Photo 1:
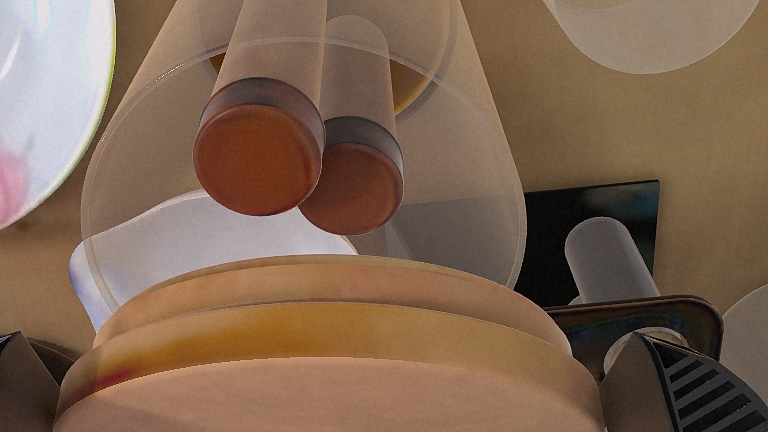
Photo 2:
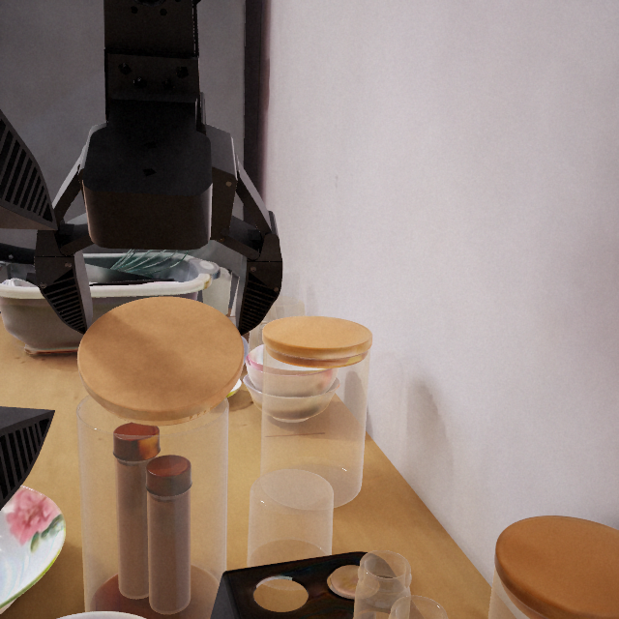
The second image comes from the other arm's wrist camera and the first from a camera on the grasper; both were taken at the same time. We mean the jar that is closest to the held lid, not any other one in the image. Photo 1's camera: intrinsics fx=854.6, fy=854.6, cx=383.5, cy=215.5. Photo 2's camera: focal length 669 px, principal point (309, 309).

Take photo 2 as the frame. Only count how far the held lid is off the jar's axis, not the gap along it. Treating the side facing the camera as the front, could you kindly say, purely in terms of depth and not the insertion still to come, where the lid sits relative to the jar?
In front of it

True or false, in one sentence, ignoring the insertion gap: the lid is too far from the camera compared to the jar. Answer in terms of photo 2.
False, it is not too far from the camera.

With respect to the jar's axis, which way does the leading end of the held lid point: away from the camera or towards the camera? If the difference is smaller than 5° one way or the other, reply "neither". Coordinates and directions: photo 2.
away

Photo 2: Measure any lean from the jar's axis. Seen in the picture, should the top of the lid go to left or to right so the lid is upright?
right

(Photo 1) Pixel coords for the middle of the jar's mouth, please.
(306, 247)

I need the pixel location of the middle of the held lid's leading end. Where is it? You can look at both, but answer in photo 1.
(335, 361)

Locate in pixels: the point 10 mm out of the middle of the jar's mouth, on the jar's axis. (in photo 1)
(304, 273)

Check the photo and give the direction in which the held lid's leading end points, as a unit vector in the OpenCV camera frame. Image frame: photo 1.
[-0.01, -0.85, 0.52]

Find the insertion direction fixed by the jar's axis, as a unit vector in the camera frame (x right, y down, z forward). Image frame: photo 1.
[-0.03, -0.52, 0.85]

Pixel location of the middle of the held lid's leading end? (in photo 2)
(163, 370)

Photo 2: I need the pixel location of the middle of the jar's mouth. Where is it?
(154, 404)

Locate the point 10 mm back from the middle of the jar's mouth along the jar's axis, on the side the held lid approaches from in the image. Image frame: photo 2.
(154, 390)

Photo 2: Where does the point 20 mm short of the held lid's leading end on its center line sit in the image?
(162, 348)

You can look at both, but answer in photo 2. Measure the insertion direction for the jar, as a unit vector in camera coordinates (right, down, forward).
[-0.04, 0.97, 0.25]

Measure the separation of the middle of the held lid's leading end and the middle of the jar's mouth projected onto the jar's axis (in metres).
0.0270 m

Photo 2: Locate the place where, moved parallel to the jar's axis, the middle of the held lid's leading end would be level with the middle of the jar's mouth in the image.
(164, 410)

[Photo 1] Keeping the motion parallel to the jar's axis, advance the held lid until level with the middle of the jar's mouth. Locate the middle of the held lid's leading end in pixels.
(337, 282)

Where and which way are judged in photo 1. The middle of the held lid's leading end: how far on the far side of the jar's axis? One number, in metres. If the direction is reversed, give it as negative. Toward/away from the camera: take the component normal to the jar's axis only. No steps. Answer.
+0.0092

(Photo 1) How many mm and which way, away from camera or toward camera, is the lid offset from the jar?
9.2 mm away from the camera.
